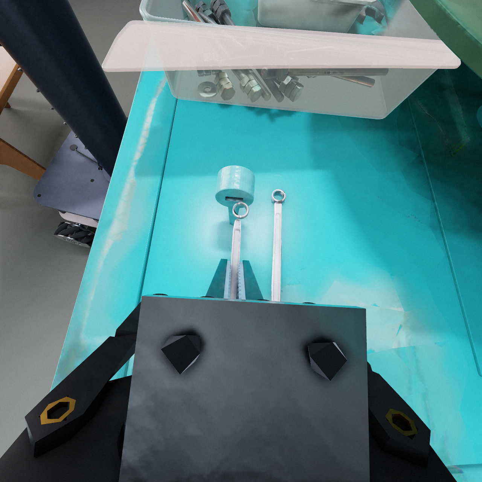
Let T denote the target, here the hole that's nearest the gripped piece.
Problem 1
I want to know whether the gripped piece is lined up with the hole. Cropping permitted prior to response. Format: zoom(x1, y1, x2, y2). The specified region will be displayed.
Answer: zoom(200, 180, 300, 280)
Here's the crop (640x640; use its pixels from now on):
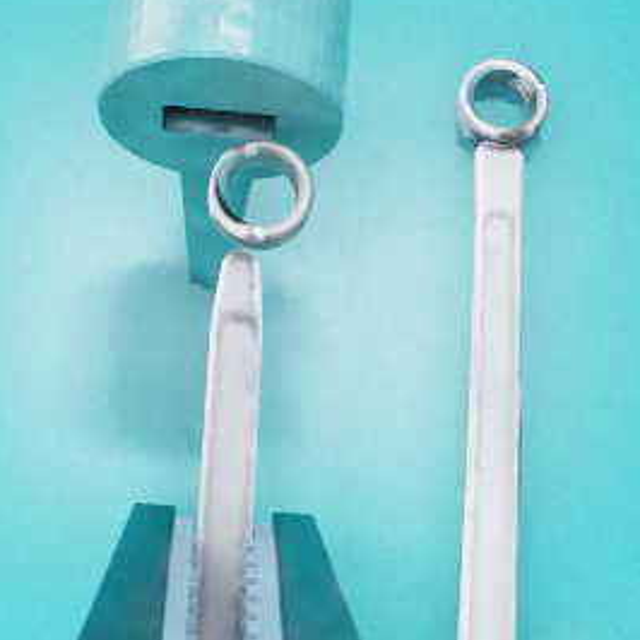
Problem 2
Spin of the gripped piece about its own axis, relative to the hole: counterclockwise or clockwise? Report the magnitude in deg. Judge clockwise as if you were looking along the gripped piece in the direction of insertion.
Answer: 1 degree clockwise
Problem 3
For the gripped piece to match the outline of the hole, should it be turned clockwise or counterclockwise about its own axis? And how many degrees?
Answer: 1 degree counterclockwise
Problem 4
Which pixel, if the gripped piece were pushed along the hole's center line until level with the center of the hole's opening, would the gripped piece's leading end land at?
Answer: (265, 126)
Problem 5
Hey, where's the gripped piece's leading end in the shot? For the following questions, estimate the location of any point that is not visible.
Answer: (264, 144)
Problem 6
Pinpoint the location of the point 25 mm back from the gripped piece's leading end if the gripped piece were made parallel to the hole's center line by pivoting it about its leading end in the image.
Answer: (247, 346)
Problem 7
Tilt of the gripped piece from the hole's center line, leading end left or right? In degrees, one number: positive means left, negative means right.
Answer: 1
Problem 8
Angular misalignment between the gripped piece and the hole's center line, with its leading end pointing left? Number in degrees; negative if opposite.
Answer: 1
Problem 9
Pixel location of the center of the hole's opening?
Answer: (219, 123)
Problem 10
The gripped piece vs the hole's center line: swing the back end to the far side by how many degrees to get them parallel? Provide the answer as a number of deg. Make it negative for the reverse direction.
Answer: -8
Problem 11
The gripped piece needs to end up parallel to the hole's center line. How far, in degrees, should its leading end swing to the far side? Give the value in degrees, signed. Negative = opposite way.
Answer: 8
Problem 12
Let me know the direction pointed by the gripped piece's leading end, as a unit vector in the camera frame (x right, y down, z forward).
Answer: [0.06, -0.98, 0.19]
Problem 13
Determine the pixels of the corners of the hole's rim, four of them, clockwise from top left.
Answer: (161, 104), (279, 115), (275, 141), (162, 130)
